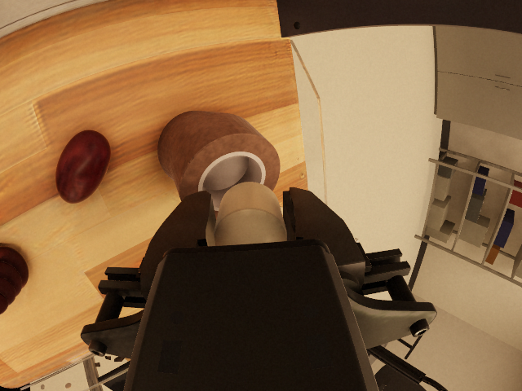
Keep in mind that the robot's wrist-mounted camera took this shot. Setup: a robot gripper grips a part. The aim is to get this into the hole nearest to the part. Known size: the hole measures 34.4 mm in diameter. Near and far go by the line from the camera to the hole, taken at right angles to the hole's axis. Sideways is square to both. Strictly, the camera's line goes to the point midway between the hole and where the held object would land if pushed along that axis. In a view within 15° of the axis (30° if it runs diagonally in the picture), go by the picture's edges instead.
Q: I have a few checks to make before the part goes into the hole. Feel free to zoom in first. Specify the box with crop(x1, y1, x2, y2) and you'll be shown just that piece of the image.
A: crop(170, 100, 330, 260)
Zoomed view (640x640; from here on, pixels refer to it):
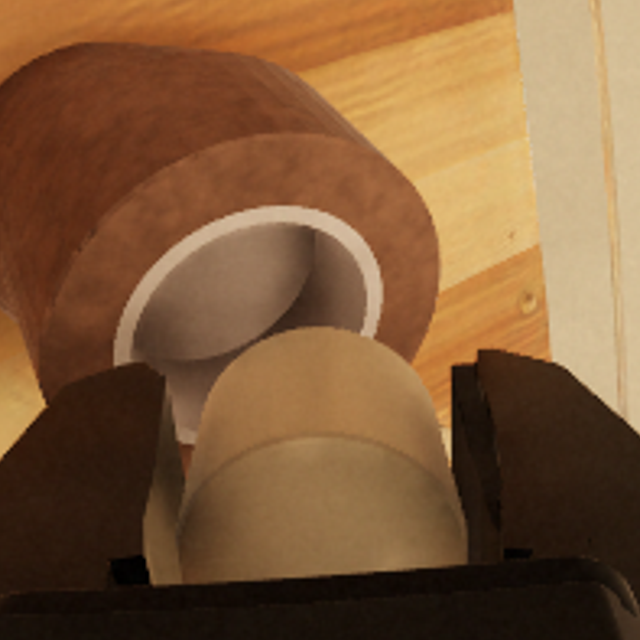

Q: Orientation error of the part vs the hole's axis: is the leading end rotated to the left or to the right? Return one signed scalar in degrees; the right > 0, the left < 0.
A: 13

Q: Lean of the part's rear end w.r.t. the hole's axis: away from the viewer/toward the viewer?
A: toward

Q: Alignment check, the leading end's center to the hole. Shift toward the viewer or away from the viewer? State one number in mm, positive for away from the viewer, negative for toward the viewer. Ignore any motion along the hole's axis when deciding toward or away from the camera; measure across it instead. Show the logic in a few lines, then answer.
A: Leading end at (319, 437), hole at (253, 334)
Gap along the axis ≈ 21.3 mm
Pushed straight in, it lands at (254, 337)
Its miss has a component of 3.1 px away from the viewer
Scale that way ≈ 5.44 px/mm
Offset = 3.1 / 5.44 = 0.6 mm
Final answer: -0.6

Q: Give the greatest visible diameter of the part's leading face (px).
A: 237

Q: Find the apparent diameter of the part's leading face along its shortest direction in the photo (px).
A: 215

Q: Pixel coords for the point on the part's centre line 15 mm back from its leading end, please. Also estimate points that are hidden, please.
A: (320, 496)

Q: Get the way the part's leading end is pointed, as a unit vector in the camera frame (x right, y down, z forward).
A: [-0.05, -0.38, 0.93]

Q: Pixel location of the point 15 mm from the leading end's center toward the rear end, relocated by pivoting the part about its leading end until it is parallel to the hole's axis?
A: (374, 522)
